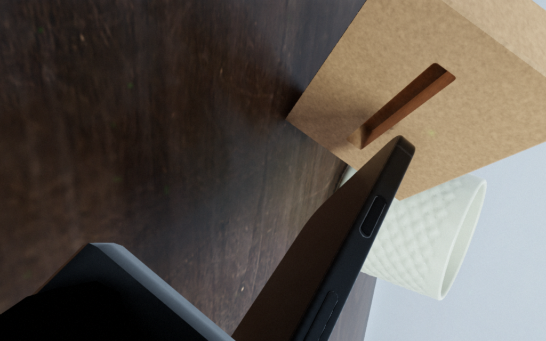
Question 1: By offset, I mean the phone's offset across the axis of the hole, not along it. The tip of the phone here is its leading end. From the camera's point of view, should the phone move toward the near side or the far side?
Toward the near side.
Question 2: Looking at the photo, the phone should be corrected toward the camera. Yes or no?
Yes
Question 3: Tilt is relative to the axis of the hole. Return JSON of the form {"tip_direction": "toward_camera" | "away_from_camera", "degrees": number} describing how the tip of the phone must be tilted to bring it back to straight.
{"tip_direction": "toward_camera", "degrees": 24}
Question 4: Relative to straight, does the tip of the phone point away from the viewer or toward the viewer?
away
